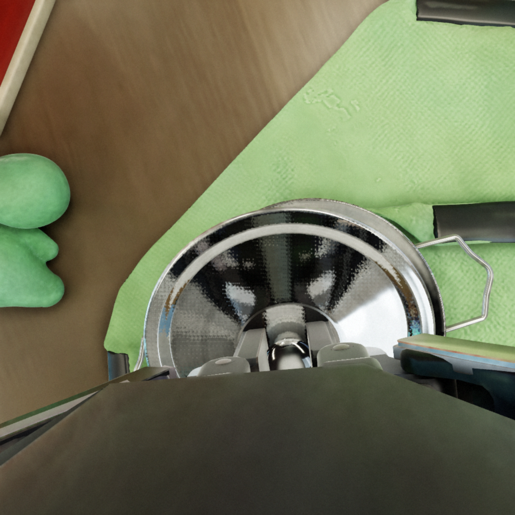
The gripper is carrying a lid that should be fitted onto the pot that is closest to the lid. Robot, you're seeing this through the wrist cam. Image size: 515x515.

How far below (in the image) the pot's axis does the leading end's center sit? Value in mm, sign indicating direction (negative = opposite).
2.2
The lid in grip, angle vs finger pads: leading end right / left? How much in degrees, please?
1.1° left
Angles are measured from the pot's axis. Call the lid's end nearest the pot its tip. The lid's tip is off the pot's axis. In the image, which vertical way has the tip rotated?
Up
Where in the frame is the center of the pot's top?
(313, 329)
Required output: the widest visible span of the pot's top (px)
266
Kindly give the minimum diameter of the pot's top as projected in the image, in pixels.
262
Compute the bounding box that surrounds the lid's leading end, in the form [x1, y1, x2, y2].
[144, 205, 433, 455]
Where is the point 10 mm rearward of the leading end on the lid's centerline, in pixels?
(290, 360)
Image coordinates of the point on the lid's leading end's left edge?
(145, 345)
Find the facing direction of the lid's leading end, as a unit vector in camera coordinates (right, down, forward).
[0.00, -0.38, 0.92]
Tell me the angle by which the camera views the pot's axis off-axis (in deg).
8.9
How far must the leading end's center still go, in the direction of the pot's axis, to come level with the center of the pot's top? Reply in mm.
Can't tell exactly when looking along the axis: roughly 4 to 24 mm. A side view would help.
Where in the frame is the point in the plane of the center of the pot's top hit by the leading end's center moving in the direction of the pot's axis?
(286, 335)
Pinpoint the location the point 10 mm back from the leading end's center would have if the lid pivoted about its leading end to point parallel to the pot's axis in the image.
(289, 349)
